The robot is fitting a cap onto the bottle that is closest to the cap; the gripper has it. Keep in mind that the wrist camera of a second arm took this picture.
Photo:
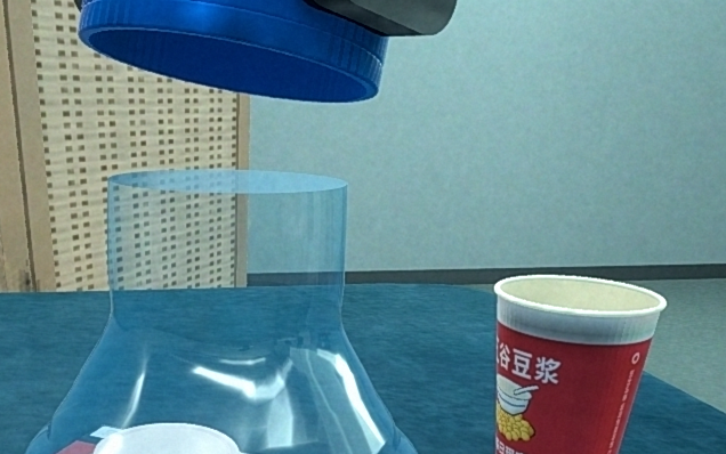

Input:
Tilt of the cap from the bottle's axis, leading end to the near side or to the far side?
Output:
near side
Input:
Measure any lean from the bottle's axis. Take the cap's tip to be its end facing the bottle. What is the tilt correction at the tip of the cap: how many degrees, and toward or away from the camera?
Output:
8° away from the camera
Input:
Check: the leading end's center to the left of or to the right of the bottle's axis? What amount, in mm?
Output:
left, 0.1 mm
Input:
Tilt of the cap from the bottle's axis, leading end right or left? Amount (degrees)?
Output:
left, 9°
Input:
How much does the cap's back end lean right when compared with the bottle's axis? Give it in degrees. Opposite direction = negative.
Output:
9
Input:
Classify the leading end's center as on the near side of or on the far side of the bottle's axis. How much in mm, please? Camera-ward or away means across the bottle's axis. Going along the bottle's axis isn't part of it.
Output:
near side, 0.3 mm
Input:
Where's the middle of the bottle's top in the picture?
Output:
(227, 178)
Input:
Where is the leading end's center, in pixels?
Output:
(228, 69)
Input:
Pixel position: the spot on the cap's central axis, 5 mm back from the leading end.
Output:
(235, 31)
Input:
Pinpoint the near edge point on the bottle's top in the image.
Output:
(227, 193)
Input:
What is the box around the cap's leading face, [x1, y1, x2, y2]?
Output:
[78, 25, 378, 103]
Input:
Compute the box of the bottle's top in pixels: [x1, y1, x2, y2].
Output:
[107, 167, 348, 193]
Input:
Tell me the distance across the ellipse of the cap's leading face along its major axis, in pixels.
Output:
305 px
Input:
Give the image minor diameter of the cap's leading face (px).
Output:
52 px
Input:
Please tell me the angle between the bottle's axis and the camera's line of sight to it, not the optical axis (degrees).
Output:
84°
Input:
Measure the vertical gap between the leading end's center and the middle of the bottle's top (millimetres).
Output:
14.5 mm
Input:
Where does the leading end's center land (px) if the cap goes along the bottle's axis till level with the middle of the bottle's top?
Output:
(227, 178)
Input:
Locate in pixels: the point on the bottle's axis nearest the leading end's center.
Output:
(229, 69)
